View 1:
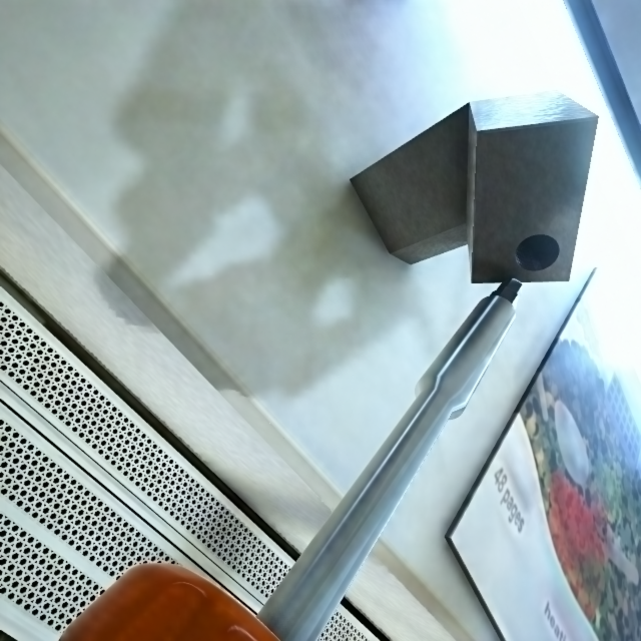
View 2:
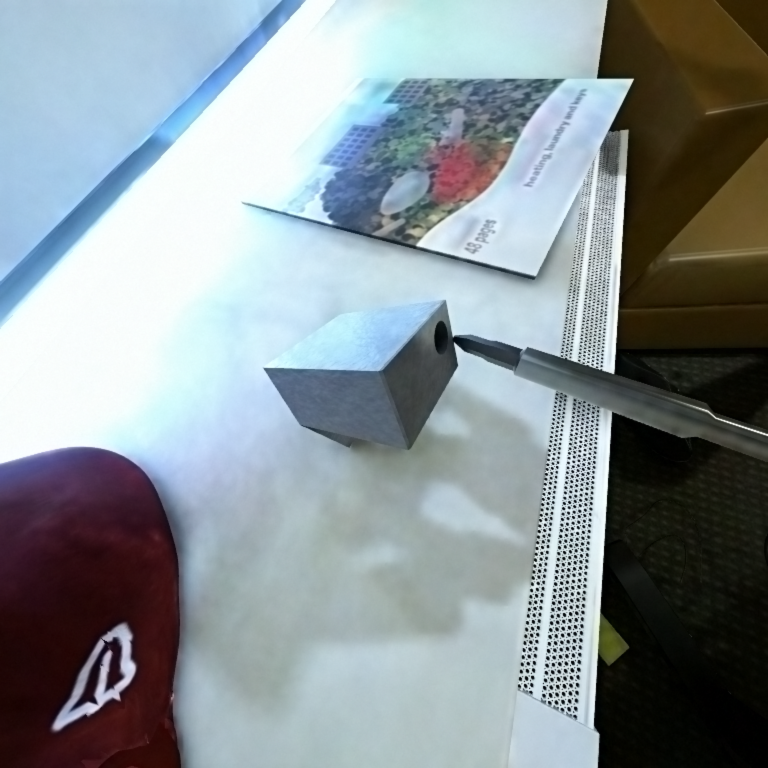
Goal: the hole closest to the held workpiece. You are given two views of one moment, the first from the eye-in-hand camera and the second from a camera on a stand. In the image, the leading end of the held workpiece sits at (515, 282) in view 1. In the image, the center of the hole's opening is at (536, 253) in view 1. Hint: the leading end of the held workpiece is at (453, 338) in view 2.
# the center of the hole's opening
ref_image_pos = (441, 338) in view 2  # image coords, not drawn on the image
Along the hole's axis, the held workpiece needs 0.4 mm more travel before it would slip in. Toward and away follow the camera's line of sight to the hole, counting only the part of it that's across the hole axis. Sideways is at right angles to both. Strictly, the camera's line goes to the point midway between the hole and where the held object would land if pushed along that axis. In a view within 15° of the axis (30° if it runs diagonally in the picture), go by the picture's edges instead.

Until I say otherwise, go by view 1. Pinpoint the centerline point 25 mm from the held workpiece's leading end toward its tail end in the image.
(491, 318)
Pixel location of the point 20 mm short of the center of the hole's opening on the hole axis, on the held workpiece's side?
(551, 292)
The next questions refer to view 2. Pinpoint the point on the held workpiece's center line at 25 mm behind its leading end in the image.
(532, 365)
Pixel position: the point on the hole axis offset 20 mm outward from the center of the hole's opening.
(513, 334)
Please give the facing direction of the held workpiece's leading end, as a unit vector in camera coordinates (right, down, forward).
[-0.79, -0.40, 0.47]
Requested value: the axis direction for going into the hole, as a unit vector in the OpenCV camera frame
[-0.81, -0.05, 0.58]
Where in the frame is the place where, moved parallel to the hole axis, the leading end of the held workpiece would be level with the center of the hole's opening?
(452, 338)
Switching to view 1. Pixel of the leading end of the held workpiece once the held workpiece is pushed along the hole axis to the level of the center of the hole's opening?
(515, 281)
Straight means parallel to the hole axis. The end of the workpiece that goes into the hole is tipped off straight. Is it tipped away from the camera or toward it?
away
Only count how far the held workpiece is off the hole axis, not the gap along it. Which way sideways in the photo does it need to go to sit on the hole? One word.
right
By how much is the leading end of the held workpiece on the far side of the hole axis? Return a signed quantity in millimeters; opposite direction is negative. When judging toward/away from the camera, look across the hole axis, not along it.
6
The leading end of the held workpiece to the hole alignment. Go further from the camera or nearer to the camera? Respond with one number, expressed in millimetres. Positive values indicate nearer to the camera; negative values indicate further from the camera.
6
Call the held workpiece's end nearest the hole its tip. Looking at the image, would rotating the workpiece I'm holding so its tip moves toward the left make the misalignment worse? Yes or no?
No
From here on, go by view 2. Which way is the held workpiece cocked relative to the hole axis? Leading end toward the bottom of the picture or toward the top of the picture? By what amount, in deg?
up, 21°
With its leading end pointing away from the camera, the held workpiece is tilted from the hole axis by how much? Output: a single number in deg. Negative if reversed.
-1
